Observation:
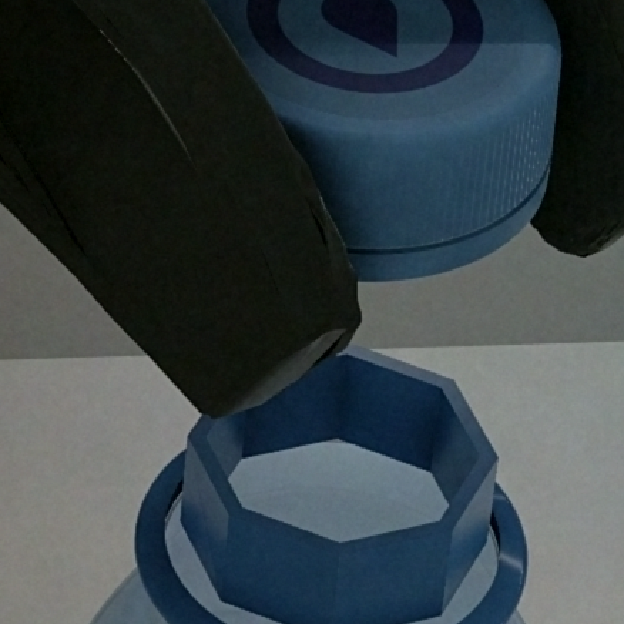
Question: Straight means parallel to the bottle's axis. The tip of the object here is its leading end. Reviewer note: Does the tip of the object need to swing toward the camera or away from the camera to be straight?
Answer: The tip needs to swing 2° away from the camera.

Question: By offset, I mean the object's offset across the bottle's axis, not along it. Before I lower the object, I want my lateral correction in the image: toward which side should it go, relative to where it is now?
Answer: The right.

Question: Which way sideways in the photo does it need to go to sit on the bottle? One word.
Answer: right

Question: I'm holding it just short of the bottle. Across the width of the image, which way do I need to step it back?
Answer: To the right.

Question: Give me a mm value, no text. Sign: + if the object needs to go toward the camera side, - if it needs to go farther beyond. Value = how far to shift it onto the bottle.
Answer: -2.0

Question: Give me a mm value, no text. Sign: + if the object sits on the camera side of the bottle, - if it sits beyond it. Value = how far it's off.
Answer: 2.0

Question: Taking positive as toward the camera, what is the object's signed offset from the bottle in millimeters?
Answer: +2.0 mm
